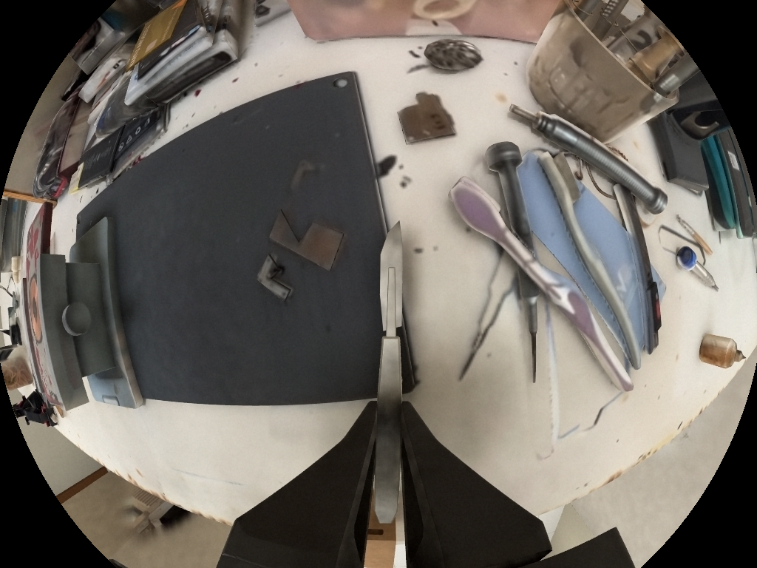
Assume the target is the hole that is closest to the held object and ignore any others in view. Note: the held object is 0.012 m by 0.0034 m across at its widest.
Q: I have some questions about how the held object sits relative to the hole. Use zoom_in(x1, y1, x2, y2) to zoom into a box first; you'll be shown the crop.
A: zoom_in(330, 468, 430, 568)
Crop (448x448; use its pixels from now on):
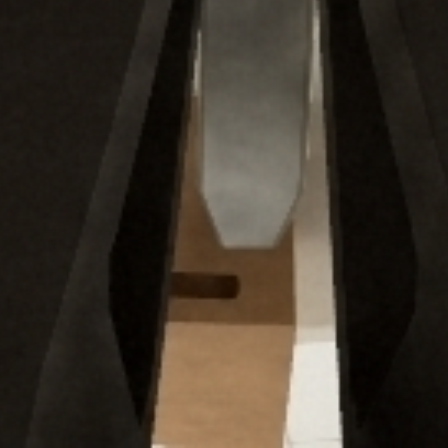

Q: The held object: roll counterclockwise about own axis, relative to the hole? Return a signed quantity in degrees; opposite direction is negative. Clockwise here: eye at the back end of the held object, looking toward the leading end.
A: 1

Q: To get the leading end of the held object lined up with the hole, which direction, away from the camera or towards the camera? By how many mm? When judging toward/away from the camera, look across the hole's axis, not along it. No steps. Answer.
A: away, 1 mm
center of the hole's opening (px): (185, 285)
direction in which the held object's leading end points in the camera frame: [-0.01, 1.00, -0.06]
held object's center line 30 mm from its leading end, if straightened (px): (256, 75)
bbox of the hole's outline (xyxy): [131, 270, 240, 299]

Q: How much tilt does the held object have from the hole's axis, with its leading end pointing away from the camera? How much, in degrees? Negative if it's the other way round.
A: -4
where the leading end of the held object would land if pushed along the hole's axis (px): (246, 289)
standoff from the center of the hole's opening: 11 mm
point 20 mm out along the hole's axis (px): (186, 191)
